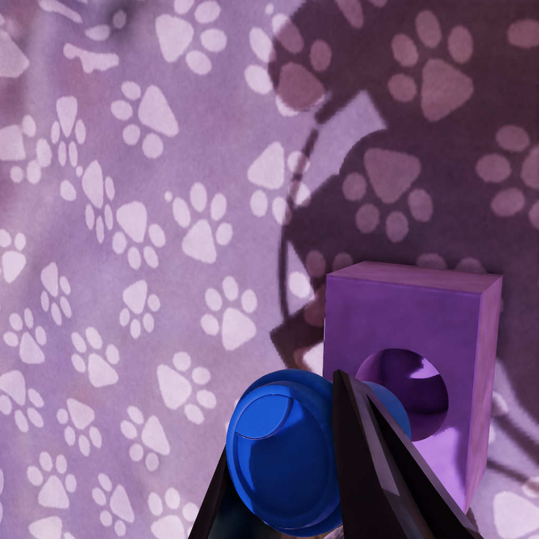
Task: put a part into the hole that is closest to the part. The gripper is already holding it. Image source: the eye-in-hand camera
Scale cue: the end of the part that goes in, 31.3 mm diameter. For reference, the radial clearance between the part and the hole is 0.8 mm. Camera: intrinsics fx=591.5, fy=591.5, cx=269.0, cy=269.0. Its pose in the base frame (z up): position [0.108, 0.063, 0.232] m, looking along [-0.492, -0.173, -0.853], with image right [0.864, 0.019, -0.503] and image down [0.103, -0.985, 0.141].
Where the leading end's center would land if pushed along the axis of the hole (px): [404, 392]
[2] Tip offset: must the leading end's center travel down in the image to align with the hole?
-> Yes
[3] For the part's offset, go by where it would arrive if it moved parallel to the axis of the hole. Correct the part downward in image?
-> Yes
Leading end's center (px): [369, 428]
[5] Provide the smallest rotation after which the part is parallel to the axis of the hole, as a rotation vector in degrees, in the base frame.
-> [11, 8, 0]
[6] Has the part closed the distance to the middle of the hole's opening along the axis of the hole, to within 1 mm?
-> No
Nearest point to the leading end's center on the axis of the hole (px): [364, 431]
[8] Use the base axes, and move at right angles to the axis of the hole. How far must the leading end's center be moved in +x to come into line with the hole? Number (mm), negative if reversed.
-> -1.6
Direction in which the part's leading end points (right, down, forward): [0.61, 0.07, 0.79]
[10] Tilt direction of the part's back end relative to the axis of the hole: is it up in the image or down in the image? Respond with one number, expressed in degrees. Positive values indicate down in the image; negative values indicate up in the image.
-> -12
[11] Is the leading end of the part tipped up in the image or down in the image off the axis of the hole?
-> Down
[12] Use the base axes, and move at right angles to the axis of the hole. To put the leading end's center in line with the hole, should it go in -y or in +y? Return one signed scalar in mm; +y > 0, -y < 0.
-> -1.2
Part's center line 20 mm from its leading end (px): [333, 438]
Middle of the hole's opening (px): [399, 395]
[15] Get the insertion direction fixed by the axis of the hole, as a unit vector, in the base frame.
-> [0.00, 0.00, -1.00]
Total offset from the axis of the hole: 2.0 mm
